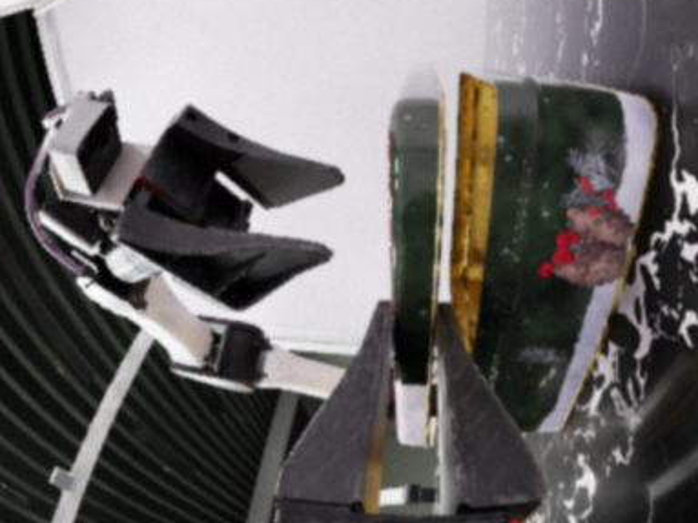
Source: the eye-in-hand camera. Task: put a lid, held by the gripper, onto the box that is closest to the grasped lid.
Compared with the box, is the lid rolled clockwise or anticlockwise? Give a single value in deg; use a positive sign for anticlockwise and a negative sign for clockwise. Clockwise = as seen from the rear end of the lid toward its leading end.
-4

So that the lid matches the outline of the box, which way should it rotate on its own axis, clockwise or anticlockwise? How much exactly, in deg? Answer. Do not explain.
anticlockwise, 4°

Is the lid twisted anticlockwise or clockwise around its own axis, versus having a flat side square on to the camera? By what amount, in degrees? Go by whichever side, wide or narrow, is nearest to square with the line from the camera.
clockwise, 30°

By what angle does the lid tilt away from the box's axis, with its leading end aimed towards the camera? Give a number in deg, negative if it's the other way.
0

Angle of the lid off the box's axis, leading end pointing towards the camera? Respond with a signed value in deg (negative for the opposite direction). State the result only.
0

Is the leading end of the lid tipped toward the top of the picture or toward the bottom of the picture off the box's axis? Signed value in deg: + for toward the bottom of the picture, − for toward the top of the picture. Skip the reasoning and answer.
-1
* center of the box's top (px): x=463, y=224
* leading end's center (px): x=434, y=233
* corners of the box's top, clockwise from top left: x=459, y=68, x=501, y=77, x=457, y=443, x=449, y=274
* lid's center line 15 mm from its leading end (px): x=407, y=233
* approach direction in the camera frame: [1.00, 0.03, -0.05]
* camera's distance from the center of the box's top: 21.7 cm
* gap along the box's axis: 16.3 mm
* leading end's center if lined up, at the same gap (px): x=434, y=223
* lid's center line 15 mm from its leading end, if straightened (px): x=407, y=232
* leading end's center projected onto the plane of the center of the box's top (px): x=464, y=234
